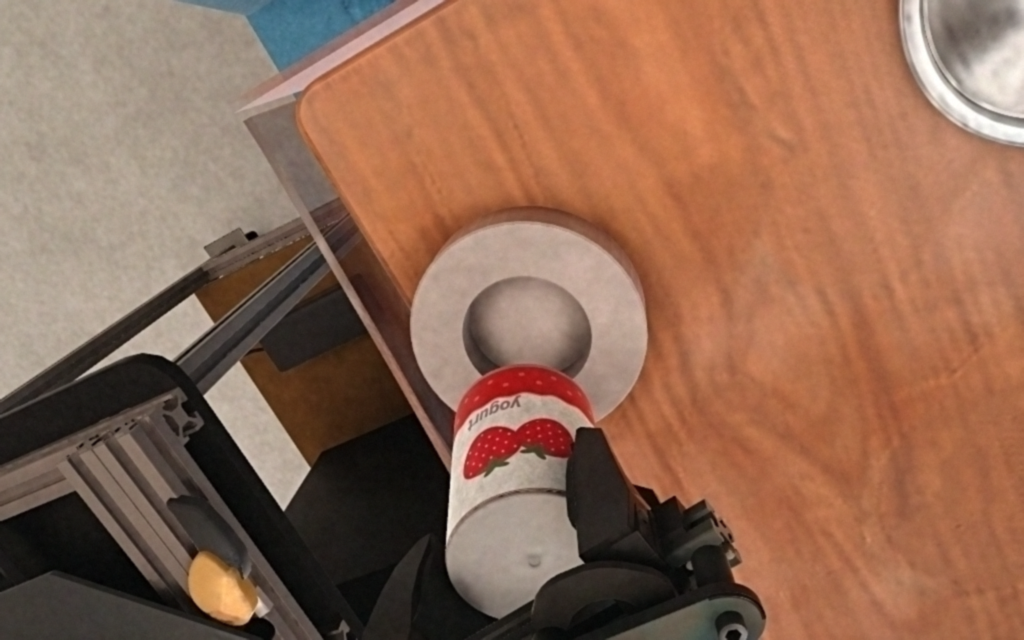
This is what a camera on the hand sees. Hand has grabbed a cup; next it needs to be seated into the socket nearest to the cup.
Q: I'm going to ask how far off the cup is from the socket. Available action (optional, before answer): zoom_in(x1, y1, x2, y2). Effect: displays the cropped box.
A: zoom_in(290, 190, 740, 640)
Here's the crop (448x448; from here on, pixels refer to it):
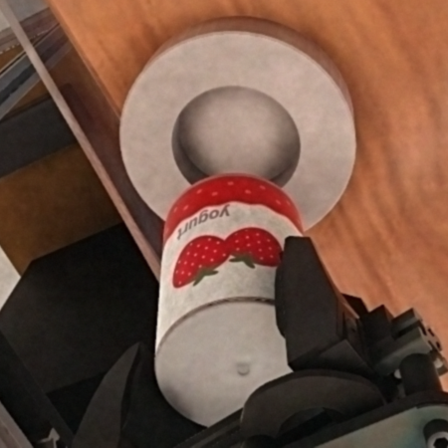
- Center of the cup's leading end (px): [232, 230]
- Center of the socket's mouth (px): [235, 146]
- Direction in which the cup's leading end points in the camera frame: [-0.03, -0.47, 0.88]
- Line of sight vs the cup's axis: 35.5°
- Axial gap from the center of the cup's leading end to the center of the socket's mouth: 31 mm
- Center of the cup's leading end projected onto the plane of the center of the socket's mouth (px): [242, 184]

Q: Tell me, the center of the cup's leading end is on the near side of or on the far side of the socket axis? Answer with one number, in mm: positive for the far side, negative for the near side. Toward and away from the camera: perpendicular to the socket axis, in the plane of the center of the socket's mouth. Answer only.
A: 14

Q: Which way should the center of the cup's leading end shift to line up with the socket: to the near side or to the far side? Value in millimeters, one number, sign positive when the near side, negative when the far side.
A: 14

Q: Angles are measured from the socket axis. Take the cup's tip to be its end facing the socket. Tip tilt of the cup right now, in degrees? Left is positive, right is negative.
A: +9.6°

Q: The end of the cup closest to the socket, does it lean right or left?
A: It leans left.

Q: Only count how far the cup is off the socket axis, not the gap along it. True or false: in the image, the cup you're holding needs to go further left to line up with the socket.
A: True

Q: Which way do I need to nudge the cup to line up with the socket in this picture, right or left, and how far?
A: Left, 6 mm

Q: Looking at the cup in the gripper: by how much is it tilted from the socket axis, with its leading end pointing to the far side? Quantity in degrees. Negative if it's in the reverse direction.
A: -2.4

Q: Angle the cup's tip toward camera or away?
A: away
